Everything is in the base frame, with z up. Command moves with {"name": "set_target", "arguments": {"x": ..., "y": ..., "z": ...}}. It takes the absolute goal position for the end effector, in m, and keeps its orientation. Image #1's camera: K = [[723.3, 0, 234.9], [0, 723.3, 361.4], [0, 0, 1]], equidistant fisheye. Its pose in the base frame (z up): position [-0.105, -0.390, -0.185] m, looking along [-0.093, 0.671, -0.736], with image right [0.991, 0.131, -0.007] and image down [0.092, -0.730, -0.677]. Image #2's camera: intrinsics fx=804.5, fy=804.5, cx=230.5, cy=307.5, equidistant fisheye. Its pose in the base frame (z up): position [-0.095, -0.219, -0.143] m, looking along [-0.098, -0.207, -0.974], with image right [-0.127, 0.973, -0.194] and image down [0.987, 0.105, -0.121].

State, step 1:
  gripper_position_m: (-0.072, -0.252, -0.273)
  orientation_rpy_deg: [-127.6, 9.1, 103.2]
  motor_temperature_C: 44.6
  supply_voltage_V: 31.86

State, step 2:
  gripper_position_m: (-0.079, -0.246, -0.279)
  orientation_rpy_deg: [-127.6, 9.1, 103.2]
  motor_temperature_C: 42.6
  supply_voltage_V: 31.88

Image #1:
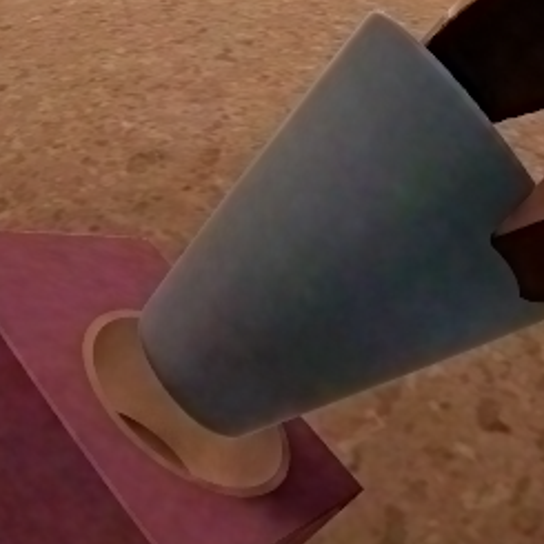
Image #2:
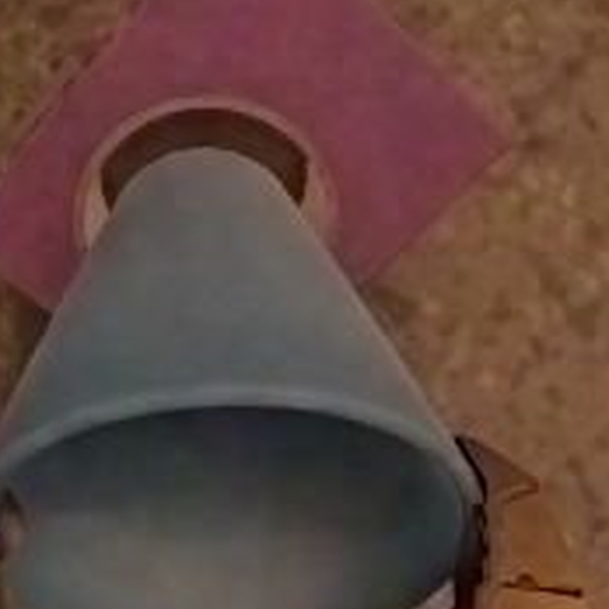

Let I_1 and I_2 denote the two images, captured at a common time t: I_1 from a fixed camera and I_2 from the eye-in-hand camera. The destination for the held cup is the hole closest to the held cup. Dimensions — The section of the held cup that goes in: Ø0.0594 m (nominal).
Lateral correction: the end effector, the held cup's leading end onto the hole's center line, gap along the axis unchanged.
{"name": "set_target", "arguments": {"x": -0.075, "y": -0.245, "z": -0.282}}
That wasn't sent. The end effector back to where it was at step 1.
{"name": "set_target", "arguments": {"x": -0.072, "y": -0.252, "z": -0.273}}
